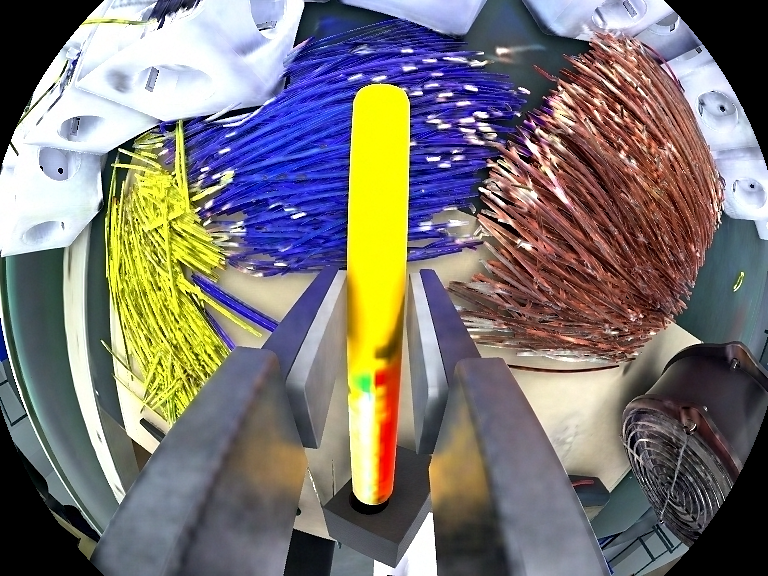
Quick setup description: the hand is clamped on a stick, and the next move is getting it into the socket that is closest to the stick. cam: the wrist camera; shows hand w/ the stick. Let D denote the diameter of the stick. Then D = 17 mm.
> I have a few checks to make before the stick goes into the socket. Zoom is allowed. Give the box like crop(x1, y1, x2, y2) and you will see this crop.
crop(290, 390, 470, 570)
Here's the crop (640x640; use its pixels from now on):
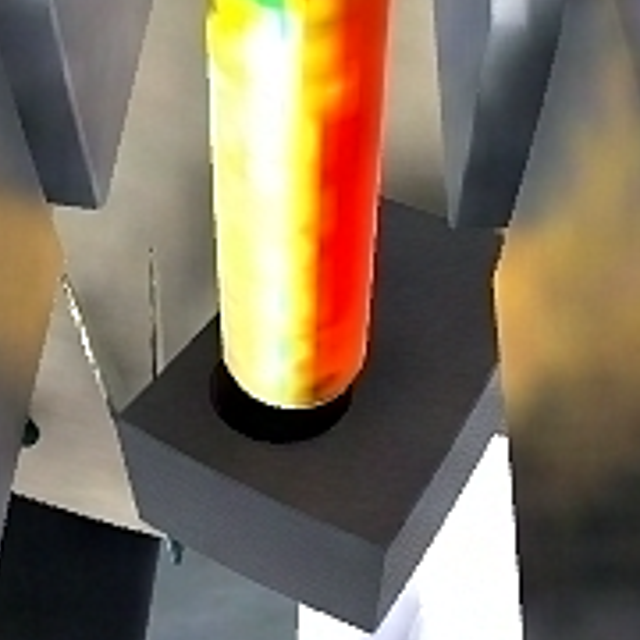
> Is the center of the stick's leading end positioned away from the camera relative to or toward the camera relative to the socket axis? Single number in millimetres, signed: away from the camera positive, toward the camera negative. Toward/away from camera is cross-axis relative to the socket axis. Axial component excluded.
-2.2
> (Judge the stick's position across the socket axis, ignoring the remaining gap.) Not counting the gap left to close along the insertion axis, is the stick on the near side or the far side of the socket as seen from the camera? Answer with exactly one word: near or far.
near
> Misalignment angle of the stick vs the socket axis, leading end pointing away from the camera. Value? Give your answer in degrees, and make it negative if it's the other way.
-1
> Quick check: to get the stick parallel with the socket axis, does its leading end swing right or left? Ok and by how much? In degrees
Right, 1°
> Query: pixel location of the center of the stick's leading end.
[293, 361]
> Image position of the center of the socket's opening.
[280, 387]
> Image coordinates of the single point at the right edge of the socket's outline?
[353, 386]
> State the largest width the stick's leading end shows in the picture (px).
133 px
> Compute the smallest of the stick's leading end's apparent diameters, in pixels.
96 px
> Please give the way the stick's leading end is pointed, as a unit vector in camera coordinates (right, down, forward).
[-0.03, 0.98, 0.18]
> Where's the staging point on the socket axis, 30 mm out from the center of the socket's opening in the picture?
[277, 241]
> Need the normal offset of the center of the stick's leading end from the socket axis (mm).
2.8 mm
